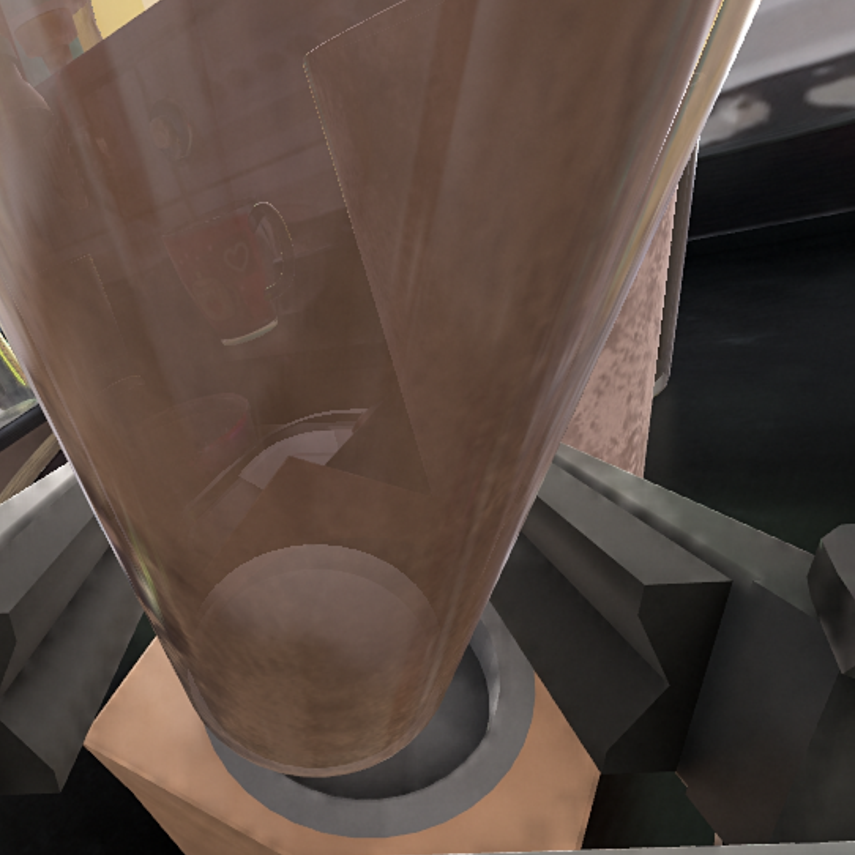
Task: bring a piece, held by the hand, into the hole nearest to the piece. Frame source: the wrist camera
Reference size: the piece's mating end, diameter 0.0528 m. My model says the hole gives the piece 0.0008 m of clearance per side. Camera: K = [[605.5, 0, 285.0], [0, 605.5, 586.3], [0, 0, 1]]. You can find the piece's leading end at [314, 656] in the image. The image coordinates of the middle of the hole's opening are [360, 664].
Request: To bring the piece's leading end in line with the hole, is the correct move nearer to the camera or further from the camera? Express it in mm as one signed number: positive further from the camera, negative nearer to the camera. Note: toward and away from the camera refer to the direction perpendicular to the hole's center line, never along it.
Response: 0.1
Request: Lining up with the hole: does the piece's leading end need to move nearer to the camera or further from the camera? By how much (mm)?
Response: Further, 0.1 mm
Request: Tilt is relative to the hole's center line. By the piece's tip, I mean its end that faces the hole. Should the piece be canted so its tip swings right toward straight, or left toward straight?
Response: Right
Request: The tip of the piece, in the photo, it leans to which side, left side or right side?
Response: left
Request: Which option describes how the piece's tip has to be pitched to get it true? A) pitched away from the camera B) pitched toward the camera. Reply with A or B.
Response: A
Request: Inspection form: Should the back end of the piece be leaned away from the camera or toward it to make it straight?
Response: The back end should be leaned 4° toward the camera.
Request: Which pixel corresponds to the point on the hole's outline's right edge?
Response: [496, 653]
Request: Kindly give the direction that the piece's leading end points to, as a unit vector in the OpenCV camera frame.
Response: [0.05, 0.63, 0.77]
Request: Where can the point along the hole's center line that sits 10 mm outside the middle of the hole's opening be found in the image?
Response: [359, 639]
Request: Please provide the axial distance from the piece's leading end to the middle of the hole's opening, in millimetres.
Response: 4.9 mm
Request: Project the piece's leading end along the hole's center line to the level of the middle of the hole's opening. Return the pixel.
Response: [316, 667]
